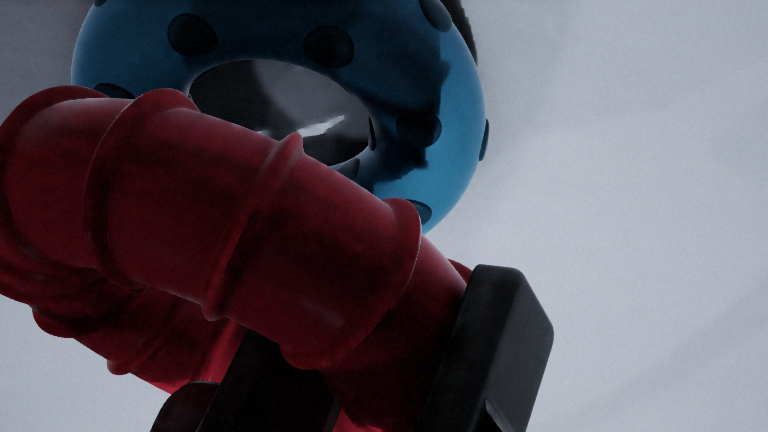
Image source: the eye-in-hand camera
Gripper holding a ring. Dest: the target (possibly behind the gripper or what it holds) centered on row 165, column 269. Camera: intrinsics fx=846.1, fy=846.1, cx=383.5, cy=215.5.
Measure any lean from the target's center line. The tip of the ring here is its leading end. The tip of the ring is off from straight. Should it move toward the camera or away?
away

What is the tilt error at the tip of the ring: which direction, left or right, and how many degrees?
Right, 12.9°

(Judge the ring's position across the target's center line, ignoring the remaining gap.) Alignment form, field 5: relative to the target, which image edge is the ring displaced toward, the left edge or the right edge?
Right edge

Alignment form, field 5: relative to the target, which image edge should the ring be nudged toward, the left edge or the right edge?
Left edge

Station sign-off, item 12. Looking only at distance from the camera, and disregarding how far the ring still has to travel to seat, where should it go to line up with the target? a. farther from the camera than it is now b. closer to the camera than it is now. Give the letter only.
a

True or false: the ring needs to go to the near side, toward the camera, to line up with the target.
False
